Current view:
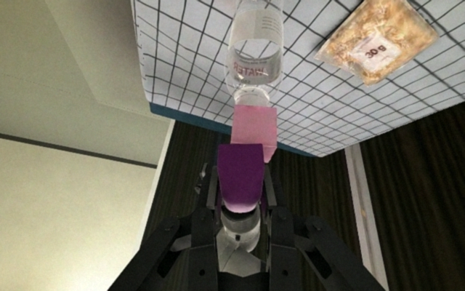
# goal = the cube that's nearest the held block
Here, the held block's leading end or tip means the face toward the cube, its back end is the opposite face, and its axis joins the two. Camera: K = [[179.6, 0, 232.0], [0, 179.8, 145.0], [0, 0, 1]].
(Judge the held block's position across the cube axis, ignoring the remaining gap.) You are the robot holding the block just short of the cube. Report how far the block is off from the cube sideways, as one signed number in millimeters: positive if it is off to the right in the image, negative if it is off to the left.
-8 mm
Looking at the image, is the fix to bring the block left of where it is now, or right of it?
The fix is to bring it right.
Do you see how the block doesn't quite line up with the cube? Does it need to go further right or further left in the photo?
It needs to go further right.
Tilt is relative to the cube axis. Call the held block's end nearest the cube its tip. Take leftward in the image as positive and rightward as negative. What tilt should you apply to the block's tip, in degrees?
-7°
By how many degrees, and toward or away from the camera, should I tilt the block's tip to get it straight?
4 degrees, toward the camera.
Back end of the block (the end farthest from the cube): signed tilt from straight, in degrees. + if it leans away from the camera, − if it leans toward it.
-4°
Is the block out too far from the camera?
Yes
